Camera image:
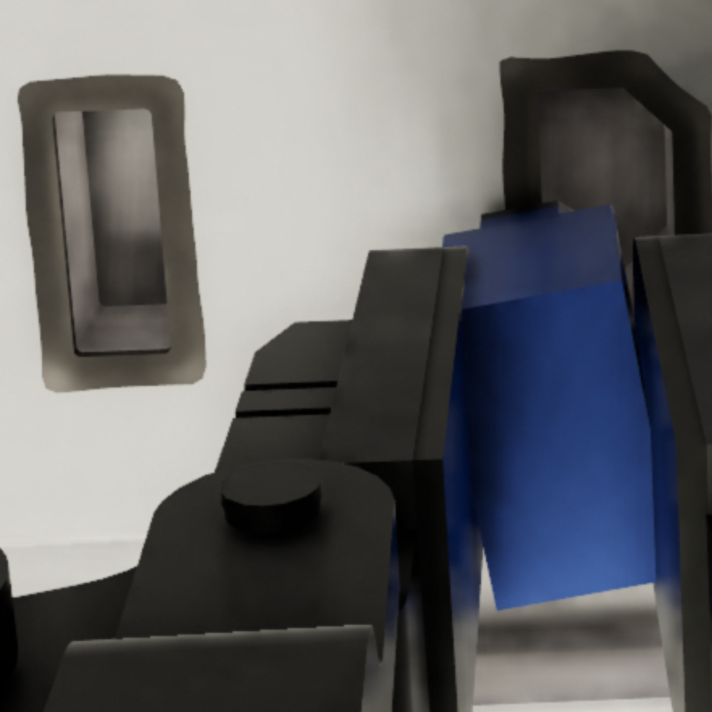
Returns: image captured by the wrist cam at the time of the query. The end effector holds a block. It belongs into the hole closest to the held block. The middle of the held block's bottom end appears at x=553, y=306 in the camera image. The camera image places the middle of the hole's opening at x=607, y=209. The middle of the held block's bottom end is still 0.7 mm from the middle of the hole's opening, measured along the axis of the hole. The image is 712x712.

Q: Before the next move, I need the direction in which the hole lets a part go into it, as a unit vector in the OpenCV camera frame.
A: [-0.02, -0.23, 0.97]
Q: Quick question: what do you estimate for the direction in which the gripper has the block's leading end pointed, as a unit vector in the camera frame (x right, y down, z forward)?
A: [-0.01, -0.22, 0.98]
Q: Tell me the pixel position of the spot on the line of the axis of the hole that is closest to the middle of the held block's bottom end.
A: x=608, y=211
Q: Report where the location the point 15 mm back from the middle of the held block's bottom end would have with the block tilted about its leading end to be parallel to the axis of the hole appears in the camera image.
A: x=556, y=385
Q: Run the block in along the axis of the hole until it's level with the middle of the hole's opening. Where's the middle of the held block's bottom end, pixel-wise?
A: x=553, y=303
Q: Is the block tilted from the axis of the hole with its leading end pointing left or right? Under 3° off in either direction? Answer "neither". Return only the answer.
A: neither
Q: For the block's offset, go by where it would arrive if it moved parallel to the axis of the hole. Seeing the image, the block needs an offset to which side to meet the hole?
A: The right
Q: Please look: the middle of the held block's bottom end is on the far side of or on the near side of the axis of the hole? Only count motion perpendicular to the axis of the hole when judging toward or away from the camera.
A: far side
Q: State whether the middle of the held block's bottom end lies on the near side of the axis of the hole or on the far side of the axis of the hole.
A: far side
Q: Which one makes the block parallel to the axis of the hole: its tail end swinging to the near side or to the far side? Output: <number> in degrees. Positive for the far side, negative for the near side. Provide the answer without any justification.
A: 0.9
